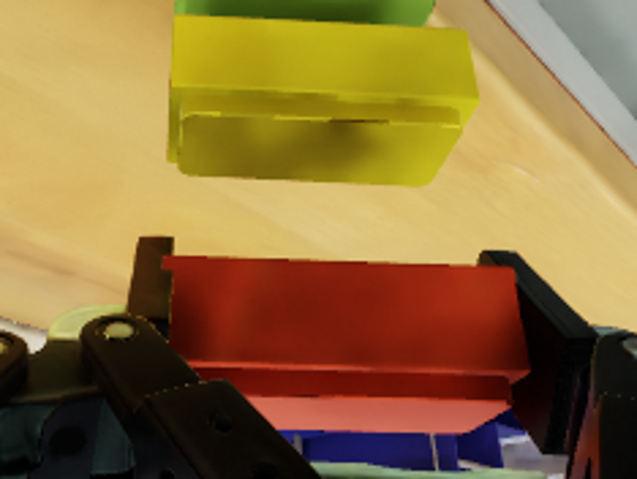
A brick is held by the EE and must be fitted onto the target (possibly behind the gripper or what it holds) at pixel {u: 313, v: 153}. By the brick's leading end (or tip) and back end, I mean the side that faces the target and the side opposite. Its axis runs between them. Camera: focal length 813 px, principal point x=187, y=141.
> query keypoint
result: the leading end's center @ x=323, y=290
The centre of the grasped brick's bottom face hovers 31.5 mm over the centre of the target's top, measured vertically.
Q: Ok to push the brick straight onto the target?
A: Yes. It's lined up and straight, so slide it straight on.

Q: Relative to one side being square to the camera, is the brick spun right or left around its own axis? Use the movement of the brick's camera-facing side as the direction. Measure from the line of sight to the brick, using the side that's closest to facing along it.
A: Right

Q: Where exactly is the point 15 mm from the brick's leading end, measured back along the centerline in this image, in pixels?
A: x=328, y=367

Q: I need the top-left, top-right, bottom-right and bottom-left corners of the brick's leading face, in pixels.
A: x=162, y=253, x=514, y=265, x=456, y=321, x=159, y=311

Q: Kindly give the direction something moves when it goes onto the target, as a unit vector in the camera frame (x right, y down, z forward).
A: [0.03, -0.85, 0.52]

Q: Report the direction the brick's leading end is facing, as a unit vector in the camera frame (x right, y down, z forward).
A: [0.02, -0.86, 0.51]

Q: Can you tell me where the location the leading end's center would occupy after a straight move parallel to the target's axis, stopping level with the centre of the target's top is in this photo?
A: x=315, y=152
